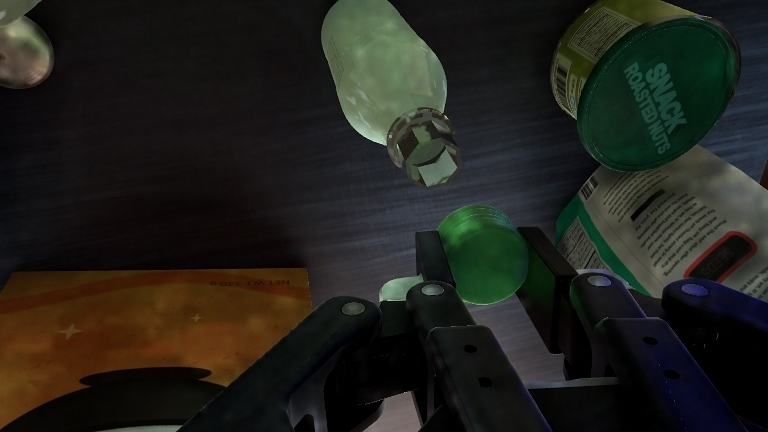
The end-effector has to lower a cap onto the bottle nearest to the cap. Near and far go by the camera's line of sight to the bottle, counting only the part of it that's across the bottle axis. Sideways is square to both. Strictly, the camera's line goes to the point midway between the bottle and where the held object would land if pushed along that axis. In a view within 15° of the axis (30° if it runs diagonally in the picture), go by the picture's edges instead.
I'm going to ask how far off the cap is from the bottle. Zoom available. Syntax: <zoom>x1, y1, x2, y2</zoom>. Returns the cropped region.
<zoom>370, 90, 600, 320</zoom>
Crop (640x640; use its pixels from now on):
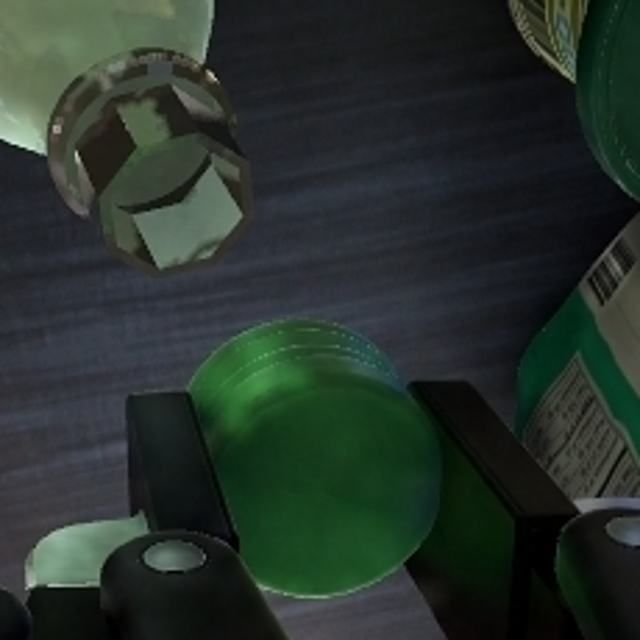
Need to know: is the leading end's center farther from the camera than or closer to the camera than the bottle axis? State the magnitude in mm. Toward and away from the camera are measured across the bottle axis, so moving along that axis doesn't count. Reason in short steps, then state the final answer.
Leading end at (287, 422), bottle at (177, 207)
Gap along the axis ≈ 30.8 mm
Pushed straight on, it lands at (211, 281)
Its miss has a component of 81.5 px farther from the camera
Scale that way ≈ 6.56 px/mm
Offset = 81.5 / 6.56 = 12.4 mm
Answer: farther, 12.4 mm
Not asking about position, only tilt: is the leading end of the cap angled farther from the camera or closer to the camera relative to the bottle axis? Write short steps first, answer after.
If it were straight, the cap would be seen about 41° from end-on
It's seen about 26° from end-on
Its back end leans 41 - 26 = 15° closer to the camera, so its leading end points farther from the camera
Answer: farther
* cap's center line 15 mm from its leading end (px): (318, 479)
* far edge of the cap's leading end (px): (336, 509)
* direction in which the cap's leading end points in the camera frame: [-0.06, -0.35, 0.93]
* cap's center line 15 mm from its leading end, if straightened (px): (334, 506)
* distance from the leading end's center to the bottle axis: 12.4 mm
